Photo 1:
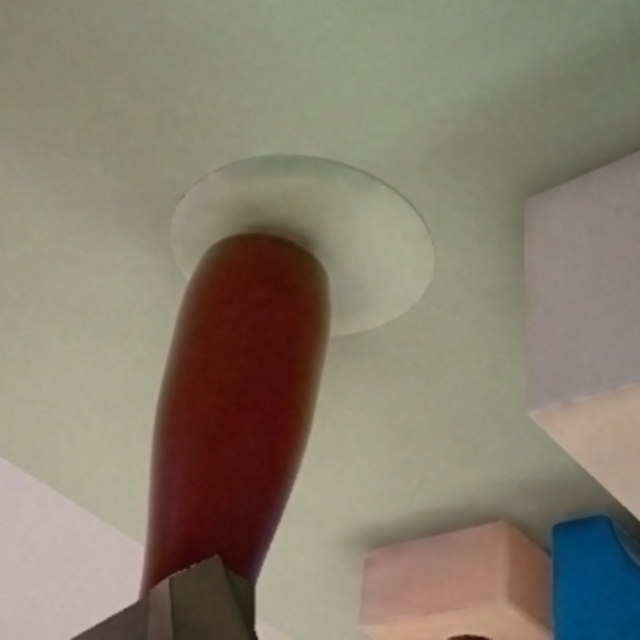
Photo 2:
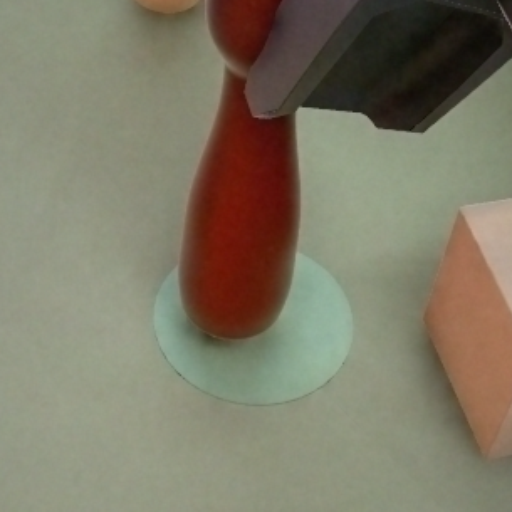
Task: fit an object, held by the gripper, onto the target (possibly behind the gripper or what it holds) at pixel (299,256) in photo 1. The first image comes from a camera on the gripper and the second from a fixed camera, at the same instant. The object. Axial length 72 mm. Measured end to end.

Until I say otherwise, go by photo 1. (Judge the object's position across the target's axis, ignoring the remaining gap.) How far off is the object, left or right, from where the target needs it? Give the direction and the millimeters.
4.0 mm left
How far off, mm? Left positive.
4.0 mm
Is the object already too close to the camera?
No
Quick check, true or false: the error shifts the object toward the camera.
False
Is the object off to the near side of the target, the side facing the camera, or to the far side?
far
